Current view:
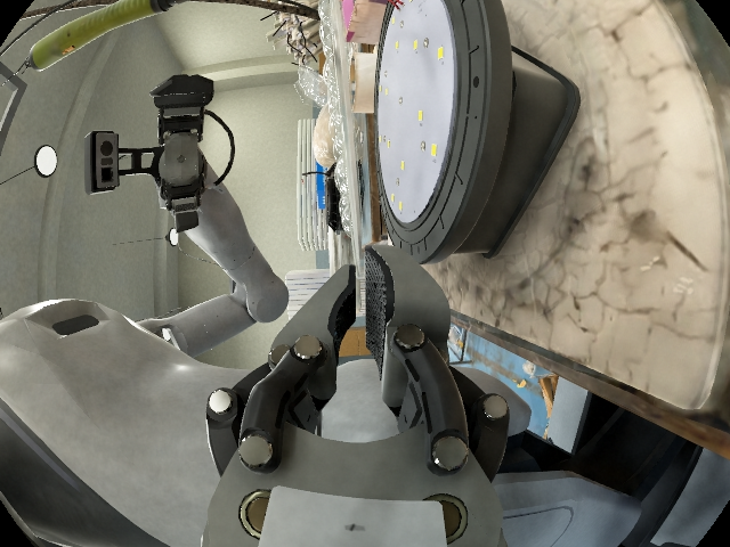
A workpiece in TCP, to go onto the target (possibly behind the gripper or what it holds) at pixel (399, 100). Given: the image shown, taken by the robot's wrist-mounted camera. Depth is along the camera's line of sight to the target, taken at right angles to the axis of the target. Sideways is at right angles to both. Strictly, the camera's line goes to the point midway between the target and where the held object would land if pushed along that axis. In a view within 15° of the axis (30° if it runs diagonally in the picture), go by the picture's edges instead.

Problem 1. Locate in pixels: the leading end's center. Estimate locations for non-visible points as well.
(344, 112)
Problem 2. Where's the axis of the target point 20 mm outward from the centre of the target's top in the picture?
(367, 99)
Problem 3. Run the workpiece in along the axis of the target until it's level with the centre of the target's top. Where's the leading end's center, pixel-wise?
(399, 114)
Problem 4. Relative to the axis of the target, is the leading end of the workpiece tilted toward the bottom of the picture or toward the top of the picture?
Up
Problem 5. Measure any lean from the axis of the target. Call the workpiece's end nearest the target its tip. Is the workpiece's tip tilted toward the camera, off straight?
Yes.
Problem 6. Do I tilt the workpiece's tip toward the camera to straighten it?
No.
